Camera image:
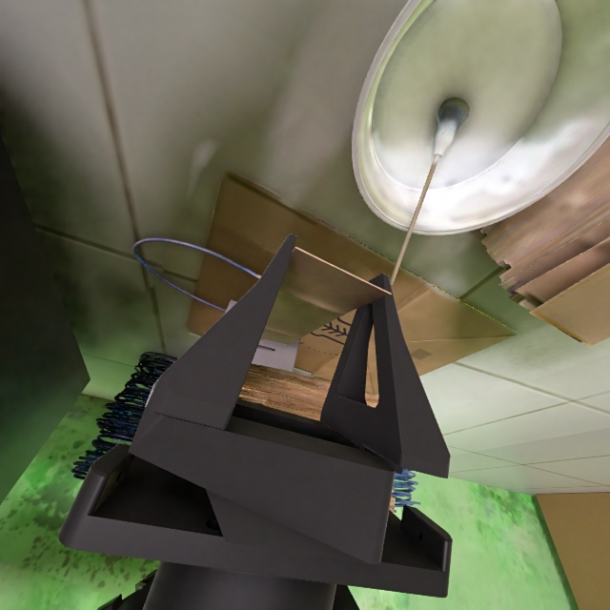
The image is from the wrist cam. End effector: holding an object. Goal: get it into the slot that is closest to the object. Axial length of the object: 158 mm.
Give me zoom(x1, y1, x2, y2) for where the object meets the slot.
zoom(180, 290, 340, 450)
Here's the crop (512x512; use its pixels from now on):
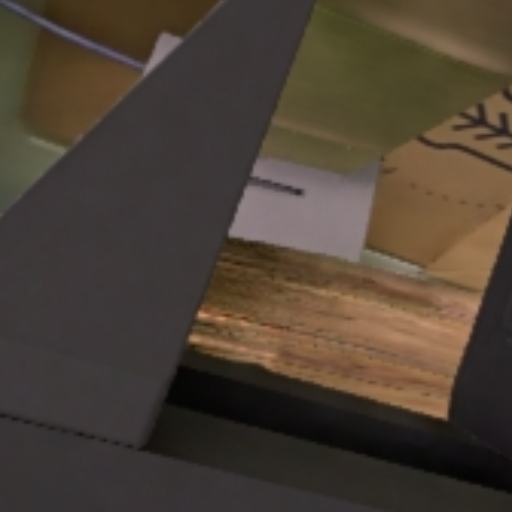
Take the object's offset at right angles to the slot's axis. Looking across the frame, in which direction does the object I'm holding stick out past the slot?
To the right.
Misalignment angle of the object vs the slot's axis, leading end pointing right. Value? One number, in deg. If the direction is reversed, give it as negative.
0
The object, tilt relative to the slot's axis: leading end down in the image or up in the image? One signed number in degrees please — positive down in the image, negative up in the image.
+9
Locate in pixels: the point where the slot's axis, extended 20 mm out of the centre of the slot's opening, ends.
[243, 174]
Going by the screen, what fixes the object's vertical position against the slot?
Bring it lower
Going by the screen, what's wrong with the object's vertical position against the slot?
It's high
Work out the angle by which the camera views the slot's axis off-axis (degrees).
9
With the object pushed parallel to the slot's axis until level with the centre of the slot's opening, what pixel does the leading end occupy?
[273, 159]
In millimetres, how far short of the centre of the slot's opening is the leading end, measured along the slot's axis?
Can't tell exactly when looking along the axis: roughly 0 to 13 mm. A look from the side would settle it.
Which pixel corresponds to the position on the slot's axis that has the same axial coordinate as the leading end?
[235, 174]
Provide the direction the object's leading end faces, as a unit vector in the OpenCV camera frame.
[-0.34, 0.30, 0.89]
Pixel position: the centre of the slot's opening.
[232, 174]
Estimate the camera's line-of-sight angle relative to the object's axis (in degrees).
15
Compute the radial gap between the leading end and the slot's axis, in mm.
13.4
